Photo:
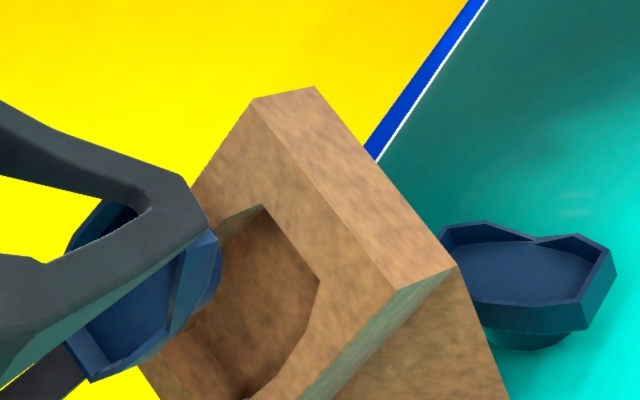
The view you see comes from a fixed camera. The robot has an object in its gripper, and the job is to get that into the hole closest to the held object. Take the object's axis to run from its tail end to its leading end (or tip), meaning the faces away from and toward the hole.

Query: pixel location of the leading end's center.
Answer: (185, 260)
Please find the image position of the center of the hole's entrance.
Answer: (231, 314)
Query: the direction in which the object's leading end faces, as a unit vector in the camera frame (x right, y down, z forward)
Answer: [0.63, -0.22, 0.75]
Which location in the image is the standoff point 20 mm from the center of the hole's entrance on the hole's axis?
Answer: (169, 338)
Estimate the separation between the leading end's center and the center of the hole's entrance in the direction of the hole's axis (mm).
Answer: 2.6
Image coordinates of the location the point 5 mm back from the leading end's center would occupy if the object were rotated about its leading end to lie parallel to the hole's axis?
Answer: (170, 265)
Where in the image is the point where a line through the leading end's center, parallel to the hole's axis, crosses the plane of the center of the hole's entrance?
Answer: (193, 257)
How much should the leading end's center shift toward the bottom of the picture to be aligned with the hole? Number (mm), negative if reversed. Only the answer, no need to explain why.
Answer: 15.5
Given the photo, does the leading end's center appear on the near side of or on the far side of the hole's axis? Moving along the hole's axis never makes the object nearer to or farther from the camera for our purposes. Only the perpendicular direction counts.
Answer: far side
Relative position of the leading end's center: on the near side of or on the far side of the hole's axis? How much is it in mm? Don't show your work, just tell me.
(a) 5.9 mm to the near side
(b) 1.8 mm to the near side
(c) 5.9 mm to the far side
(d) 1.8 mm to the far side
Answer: c
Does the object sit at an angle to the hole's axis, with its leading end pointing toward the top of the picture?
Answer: yes
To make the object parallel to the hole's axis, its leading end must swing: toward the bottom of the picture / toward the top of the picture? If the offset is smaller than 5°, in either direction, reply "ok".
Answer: ok
